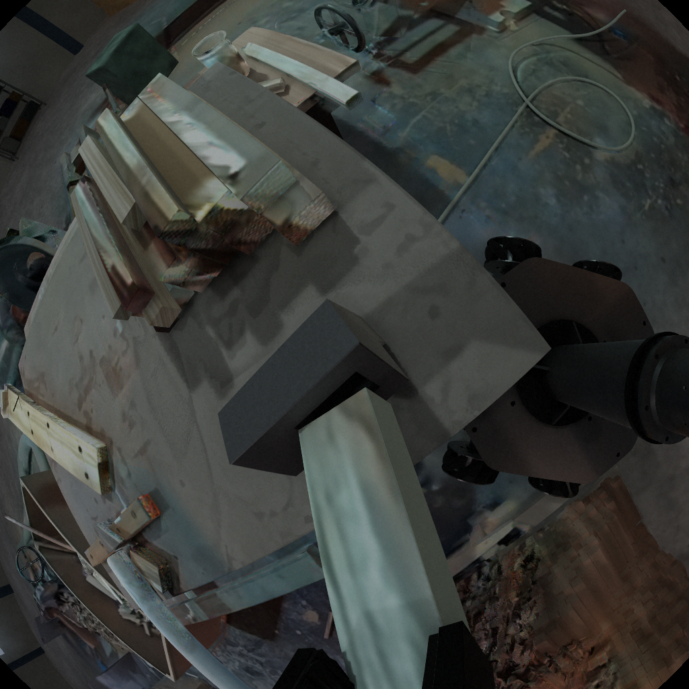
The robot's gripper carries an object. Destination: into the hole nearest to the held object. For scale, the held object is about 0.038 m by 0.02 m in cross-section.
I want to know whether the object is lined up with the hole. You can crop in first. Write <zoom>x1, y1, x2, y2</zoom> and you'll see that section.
<zoom>200, 250, 620, 670</zoom>
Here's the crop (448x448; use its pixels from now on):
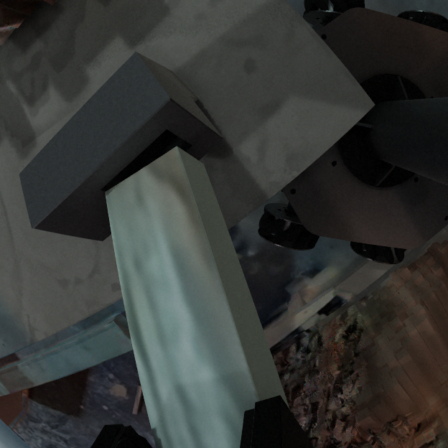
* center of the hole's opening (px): (147, 167)
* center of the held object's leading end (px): (154, 178)
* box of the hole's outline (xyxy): [100, 129, 192, 199]
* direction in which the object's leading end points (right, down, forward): [-0.21, -0.68, 0.71]
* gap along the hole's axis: 6.4 mm
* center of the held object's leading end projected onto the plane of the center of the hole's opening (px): (147, 167)
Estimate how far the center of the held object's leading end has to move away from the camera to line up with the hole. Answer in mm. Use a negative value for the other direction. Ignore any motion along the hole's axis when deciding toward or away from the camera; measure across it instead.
+0.1
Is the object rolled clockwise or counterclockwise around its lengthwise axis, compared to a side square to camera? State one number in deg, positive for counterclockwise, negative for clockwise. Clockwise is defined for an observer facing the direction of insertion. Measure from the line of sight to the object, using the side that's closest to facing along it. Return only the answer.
+31
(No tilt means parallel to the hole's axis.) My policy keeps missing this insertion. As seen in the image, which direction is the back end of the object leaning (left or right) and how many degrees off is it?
Left, 12 degrees
